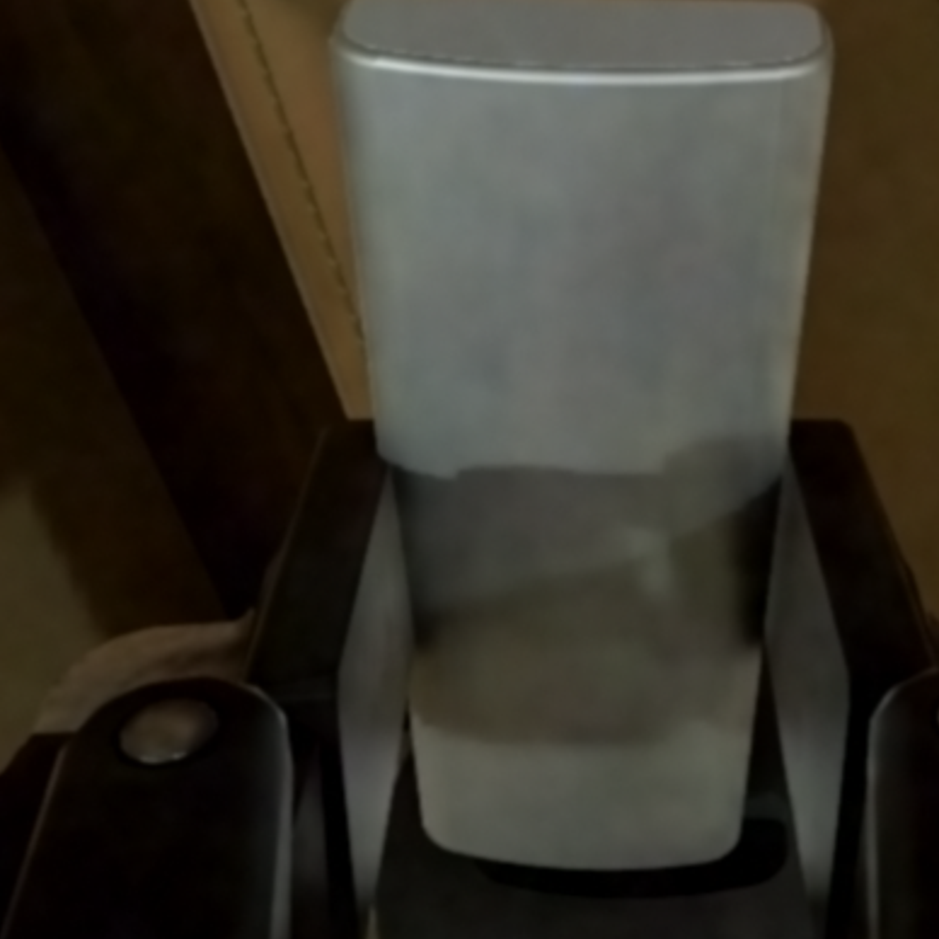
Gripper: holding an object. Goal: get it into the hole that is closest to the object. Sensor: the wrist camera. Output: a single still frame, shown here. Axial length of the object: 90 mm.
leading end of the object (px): (581,826)

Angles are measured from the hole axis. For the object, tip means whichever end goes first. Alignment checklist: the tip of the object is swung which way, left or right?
left
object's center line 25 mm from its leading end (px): (581,673)
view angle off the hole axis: 23°
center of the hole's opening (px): (628,843)
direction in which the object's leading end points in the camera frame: [-0.01, 0.80, 0.60]

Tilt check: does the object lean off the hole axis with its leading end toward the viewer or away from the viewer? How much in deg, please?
6° toward

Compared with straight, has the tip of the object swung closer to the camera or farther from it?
closer

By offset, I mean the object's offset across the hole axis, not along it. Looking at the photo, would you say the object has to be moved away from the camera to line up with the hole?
No

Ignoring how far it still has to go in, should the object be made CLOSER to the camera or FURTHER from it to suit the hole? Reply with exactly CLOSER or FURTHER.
CLOSER
